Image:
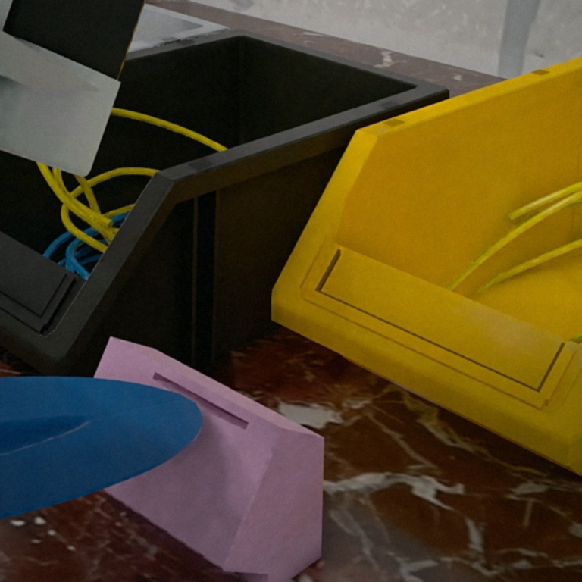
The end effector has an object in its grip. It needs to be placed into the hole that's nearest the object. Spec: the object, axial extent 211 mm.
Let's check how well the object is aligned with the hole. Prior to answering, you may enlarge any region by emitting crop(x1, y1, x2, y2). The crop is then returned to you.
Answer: crop(0, 210, 340, 550)
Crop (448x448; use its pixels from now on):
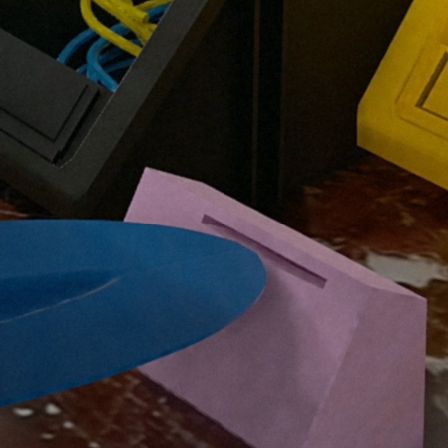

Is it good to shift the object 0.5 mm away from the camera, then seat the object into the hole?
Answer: Not yet. Swing the object's tail end 18° up in the image and 5° toward the camera, pivoting on its leading end. Then make that move, and push it straight in.
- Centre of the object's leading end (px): [246, 250]
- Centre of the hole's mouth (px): [260, 251]
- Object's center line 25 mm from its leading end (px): [144, 270]
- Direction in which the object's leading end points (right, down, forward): [0.68, -0.08, 0.73]
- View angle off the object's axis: 49°
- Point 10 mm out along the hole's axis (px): [227, 244]
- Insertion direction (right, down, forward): [0.58, 0.23, 0.78]
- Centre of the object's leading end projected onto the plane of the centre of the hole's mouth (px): [262, 253]
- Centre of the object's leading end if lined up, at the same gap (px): [245, 248]
